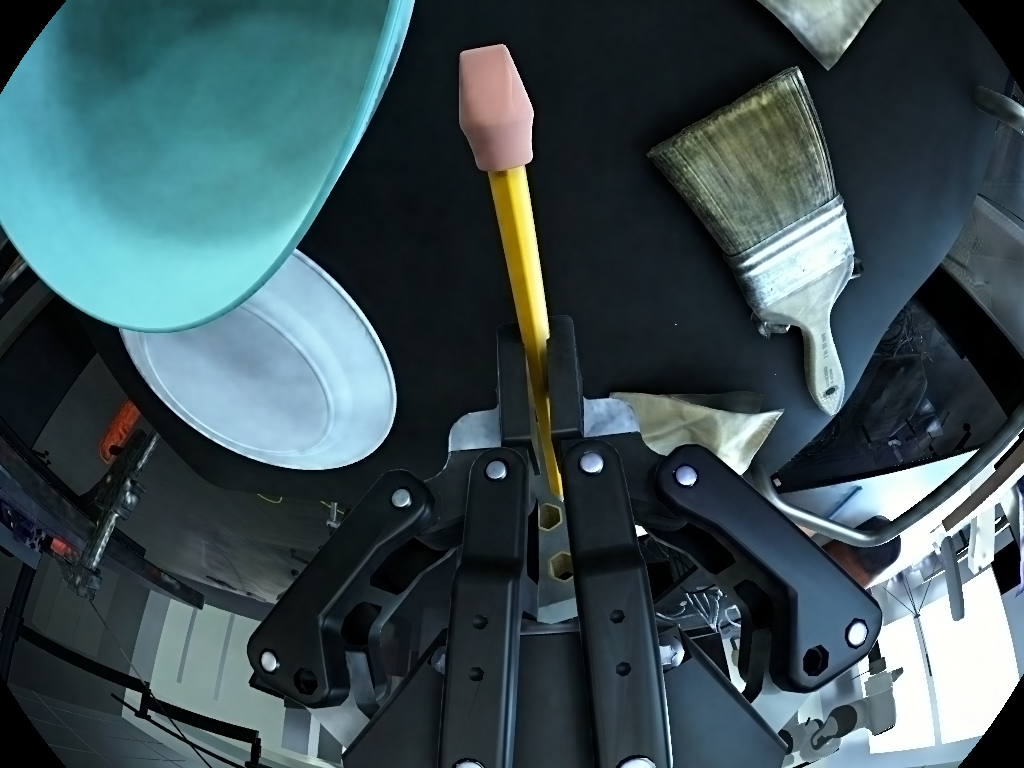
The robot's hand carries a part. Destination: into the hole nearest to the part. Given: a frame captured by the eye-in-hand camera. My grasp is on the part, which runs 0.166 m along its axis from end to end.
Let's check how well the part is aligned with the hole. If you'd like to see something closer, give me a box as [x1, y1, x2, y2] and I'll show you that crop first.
[510, 460, 610, 560]
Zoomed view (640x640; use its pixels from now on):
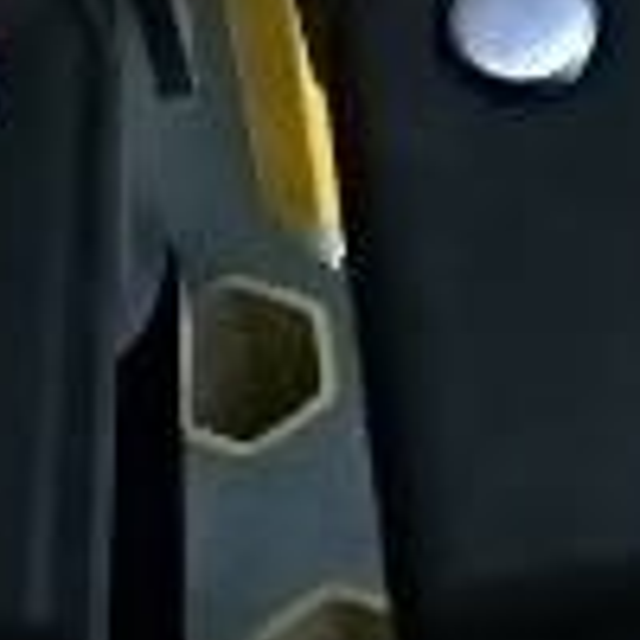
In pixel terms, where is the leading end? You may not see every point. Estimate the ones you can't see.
(328, 266)
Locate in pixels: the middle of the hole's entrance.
(239, 364)
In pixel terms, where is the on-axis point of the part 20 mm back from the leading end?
(309, 133)
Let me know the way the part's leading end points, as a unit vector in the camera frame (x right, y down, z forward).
[0.16, 0.66, 0.73]
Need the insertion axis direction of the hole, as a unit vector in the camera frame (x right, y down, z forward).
[0.18, 0.69, 0.70]
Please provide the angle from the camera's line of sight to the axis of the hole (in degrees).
26
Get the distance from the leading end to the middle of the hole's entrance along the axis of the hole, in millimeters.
8.9
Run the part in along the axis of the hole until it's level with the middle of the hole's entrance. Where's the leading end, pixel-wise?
(338, 321)
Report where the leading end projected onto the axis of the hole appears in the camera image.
(225, 310)
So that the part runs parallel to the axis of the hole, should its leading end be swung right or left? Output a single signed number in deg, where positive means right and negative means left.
+1
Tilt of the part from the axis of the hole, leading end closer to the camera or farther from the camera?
farther
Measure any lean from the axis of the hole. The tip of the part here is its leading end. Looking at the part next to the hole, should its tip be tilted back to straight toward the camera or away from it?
Its tip should be tilted back toward the camera.
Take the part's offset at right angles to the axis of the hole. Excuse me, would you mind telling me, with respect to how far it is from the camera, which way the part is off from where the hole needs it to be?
Too far from the camera
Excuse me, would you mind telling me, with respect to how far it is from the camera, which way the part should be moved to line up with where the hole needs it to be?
Nearer the camera
